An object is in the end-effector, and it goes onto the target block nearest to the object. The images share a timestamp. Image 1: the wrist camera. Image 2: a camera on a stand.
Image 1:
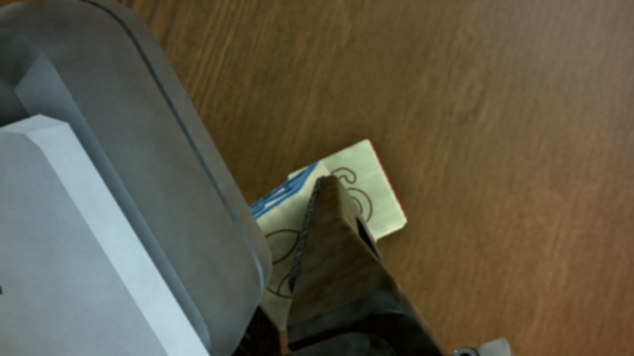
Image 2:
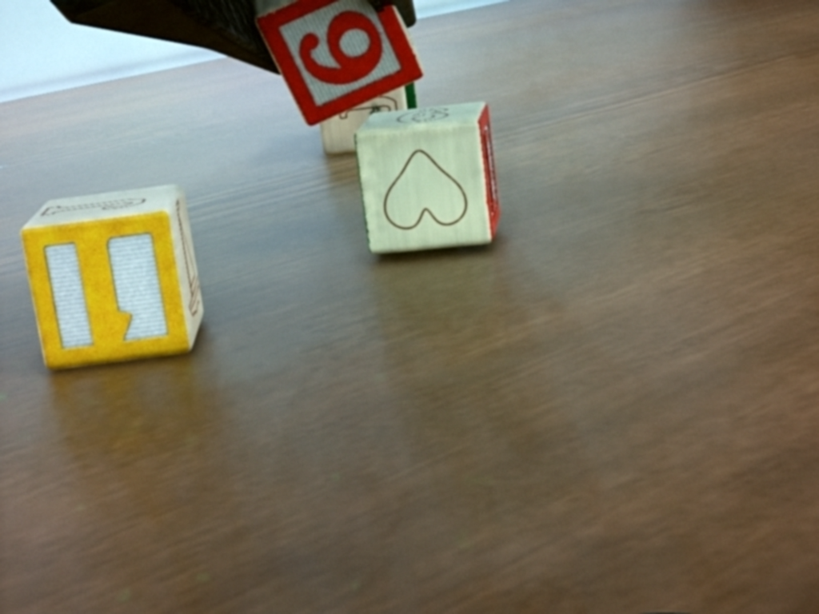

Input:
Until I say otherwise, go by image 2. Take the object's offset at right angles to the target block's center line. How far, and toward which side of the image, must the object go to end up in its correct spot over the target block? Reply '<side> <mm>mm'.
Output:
right 14mm
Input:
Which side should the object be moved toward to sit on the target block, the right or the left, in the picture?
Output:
right
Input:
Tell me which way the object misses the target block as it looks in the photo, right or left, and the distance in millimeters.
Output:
Left, 14 millimeters
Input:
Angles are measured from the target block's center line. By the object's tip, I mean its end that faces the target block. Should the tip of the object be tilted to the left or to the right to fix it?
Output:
The tip should be tilted to the left.
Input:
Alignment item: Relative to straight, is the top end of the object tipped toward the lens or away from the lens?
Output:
The top end is tipped 17.9° toward the lens.
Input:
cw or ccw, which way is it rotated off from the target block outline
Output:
ccw
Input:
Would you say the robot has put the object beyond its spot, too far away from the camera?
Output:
No
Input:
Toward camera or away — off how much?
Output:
2 mm toward the camera.
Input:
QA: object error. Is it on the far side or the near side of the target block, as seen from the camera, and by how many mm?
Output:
Near side, 2 mm
